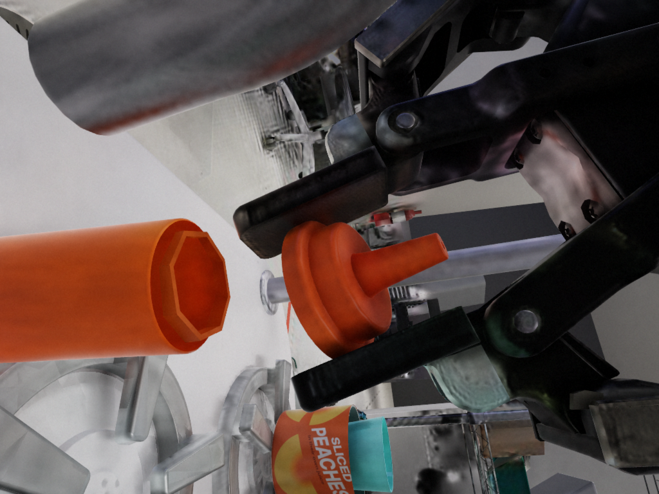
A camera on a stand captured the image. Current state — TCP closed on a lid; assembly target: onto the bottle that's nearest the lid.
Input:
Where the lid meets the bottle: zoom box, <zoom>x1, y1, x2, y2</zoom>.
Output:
<zoom>140, 114, 520, 494</zoom>
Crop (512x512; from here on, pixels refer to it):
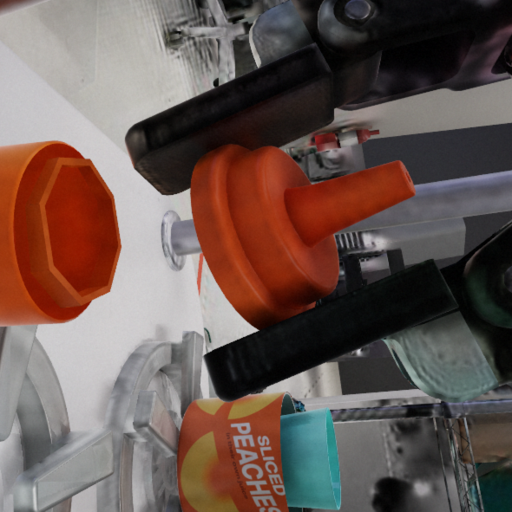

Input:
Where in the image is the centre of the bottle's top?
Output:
(86,228)

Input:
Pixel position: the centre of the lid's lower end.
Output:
(247,240)

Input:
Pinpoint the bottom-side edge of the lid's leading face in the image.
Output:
(285,332)

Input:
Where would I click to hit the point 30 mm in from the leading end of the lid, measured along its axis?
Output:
(398,169)

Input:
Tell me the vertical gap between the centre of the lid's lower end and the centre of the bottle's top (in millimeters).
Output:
31 mm

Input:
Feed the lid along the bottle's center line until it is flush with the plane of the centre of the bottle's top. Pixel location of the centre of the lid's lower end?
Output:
(93,262)

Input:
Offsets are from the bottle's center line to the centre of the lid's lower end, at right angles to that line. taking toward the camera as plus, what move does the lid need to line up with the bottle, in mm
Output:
+1 mm

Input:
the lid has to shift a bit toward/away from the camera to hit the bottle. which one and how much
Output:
toward, 1 mm

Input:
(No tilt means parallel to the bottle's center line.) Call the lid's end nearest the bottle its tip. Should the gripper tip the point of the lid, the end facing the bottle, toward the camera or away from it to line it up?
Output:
Toward the camera

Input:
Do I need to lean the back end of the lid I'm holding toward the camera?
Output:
No.

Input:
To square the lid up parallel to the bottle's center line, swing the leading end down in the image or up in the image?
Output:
up
